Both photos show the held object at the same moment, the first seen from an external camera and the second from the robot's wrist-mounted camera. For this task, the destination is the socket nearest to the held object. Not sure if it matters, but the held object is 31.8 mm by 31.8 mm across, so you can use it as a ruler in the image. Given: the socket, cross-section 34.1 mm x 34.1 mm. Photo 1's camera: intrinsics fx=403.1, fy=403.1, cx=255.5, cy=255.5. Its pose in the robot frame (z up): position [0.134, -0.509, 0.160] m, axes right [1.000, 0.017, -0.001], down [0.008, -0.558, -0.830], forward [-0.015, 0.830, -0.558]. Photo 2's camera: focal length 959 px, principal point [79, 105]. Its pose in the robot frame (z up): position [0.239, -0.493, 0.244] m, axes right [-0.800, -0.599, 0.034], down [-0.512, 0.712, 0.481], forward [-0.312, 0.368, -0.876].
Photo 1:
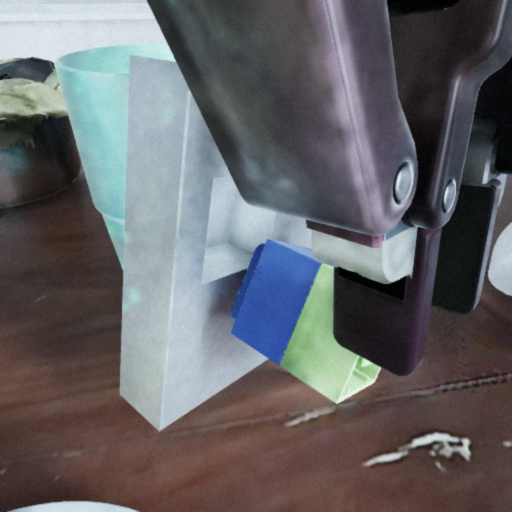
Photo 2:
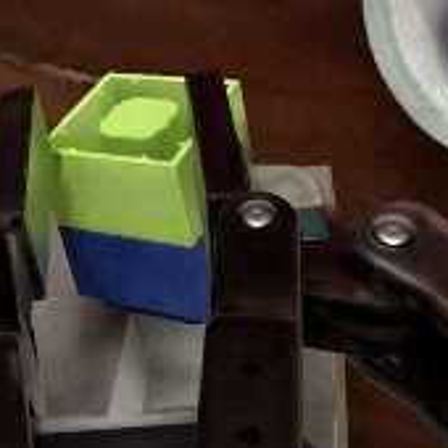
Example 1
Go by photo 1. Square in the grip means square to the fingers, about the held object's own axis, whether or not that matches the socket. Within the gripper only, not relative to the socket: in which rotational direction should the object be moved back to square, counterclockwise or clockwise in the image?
Counterclockwise
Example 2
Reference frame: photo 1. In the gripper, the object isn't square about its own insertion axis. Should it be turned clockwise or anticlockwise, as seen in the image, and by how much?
anticlockwise, 29°
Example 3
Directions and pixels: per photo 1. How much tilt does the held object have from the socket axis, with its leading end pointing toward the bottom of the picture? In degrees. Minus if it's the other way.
-1
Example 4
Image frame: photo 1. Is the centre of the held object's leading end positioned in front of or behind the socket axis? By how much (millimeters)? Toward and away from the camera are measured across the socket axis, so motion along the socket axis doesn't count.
behind, 13 mm
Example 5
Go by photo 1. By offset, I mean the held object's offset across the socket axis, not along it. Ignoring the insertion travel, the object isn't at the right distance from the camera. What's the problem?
It's too far from the camera.
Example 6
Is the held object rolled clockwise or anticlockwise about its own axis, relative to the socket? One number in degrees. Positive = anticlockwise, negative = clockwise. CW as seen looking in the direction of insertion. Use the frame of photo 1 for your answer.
-18
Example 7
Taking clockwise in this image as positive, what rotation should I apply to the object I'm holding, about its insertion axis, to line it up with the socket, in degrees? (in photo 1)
-18°
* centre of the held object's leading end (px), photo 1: [264, 282]
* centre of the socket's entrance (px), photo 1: [244, 225]
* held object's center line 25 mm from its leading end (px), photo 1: [326, 315]
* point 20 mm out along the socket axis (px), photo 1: [293, 246]
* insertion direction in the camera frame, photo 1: [-0.76, -0.36, 0.54]
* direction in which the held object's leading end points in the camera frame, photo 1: [-0.75, -0.38, 0.54]
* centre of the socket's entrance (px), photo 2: [195, 366]
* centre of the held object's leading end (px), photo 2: [176, 277]
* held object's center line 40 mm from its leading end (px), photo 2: [140, 126]
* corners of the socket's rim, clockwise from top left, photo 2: [130, 312], [279, 307], [274, 431], [103, 431]
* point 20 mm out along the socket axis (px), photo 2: [177, 295]
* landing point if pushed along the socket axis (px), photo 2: [183, 306]
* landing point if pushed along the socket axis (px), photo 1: [245, 272]
